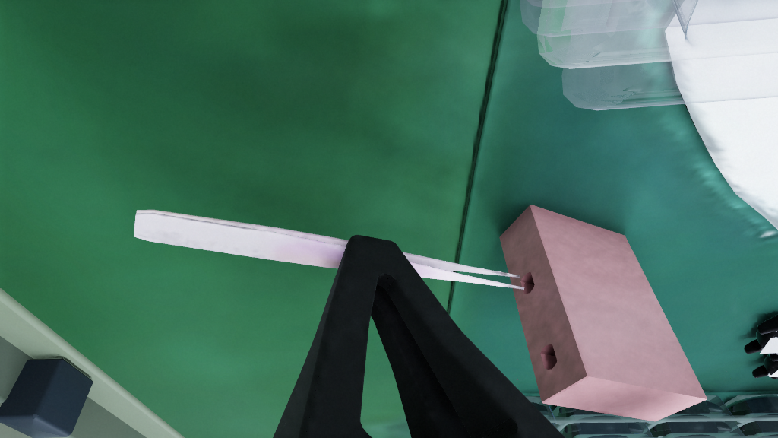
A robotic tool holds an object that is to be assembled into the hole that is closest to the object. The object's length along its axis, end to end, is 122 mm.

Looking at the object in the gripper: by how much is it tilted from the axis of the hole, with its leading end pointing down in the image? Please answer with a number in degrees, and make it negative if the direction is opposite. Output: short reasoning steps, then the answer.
Leading end at [521, 282]
50 mm back along its center line: [396, 263]
If it were straight, that would be at [393, 248]
The difference has a component of 13.0 px down in the image
At about 3.19 px/mm, that's 13.0 / 3.19 = 4.1 mm
Its back end leans asin(4.1 / 50) = 5° that way, so its leading end points up in the image
Answer: -5

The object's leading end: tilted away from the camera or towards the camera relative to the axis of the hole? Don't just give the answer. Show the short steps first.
Leading end at [521, 282]
50 mm back along its center line: [396, 263]
If it were straight, that would be at [393, 248]
The difference has a component of 5.2 px towards the camera
At about 1.12 px/mm, that's 5.2 / 1.12 = 4.6 mm
Its back end leans asin(4.6 / 50) = 5° that way, so its leading end points away from the camera
Answer: Away
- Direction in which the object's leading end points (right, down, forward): [0.89, 0.18, 0.41]
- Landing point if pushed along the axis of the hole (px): [526, 283]
